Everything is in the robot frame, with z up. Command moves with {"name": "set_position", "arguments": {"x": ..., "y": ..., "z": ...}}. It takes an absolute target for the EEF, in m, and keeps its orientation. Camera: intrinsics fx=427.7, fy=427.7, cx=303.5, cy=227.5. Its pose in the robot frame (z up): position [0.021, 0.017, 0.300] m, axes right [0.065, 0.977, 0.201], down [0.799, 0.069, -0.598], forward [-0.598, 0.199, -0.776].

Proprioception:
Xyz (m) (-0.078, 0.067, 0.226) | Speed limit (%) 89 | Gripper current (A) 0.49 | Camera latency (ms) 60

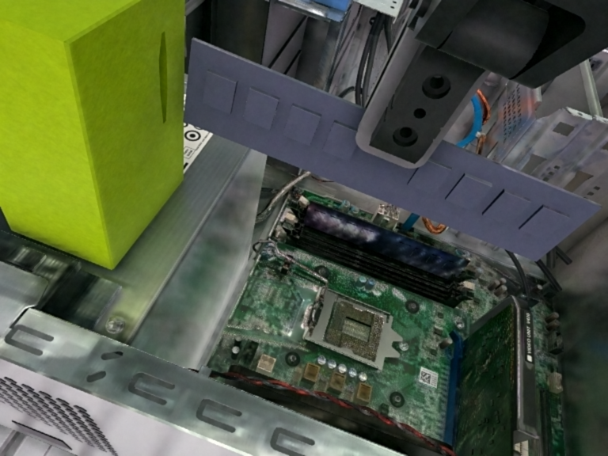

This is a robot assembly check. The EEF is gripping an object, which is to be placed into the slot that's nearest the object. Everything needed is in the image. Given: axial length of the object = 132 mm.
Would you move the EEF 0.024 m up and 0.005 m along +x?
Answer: {"name": "set_position", "arguments": {"x": -0.073, "y": 0.067, "z": 0.250}}
